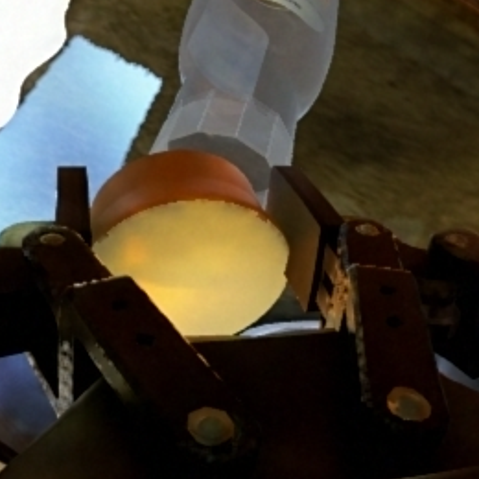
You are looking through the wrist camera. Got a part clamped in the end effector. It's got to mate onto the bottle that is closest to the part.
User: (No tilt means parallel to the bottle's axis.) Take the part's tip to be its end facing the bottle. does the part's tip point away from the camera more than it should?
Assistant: yes
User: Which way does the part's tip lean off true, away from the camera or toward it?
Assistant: Away
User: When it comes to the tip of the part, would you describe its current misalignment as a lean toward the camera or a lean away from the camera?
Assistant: Away
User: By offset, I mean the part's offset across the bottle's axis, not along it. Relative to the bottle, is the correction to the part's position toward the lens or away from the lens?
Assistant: Toward the lens
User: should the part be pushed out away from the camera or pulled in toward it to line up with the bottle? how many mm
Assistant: pulled in toward the camera, 3 mm
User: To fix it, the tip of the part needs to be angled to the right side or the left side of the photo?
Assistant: It needs to be angled to the right side.
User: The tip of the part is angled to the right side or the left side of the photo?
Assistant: It is angled to the left side.
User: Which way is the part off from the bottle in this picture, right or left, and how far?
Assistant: Left, 7 mm
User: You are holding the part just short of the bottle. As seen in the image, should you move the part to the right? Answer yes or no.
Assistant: Yes
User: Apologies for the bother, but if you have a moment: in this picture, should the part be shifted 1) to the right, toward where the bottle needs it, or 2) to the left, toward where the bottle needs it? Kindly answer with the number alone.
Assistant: 1
